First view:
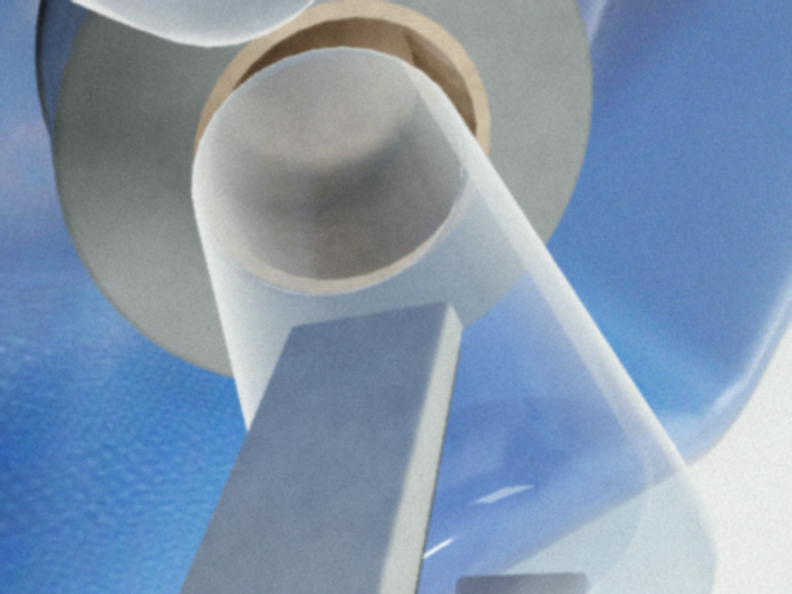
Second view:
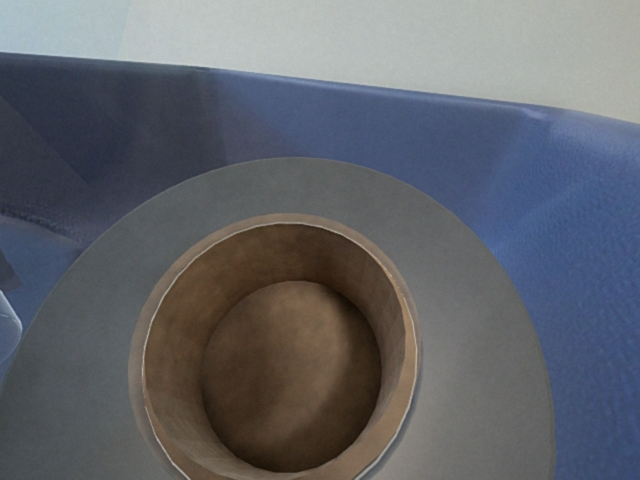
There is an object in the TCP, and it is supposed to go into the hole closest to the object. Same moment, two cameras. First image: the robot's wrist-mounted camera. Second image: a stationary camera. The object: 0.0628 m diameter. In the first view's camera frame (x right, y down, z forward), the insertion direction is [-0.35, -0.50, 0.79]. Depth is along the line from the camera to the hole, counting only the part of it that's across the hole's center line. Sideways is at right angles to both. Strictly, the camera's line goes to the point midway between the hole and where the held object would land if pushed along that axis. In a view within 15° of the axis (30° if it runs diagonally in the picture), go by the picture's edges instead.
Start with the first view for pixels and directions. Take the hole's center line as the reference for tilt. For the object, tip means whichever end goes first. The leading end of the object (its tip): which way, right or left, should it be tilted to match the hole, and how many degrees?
Left, 6.0°
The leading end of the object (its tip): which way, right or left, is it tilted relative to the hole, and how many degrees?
Right, 6.0°
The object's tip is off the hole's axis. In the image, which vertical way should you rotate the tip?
Down
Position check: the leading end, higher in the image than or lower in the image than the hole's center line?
lower
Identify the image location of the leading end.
[333, 181]
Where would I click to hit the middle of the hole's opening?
[349, 158]
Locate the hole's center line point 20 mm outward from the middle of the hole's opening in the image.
[378, 193]
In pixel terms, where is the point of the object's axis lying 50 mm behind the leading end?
[387, 305]
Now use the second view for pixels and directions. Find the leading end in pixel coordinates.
[282, 335]
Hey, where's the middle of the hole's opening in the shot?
[276, 320]
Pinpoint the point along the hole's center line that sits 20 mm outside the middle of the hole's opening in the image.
[263, 283]
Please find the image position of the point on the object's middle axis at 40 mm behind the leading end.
[252, 259]
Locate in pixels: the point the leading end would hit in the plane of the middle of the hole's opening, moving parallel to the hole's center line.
[285, 342]
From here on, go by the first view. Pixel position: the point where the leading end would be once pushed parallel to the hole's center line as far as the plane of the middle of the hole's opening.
[327, 172]
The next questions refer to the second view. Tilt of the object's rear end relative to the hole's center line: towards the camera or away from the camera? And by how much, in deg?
towards, 6.5°
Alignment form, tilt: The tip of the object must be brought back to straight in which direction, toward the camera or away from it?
The tip must be brought back 6.5° toward the camera.
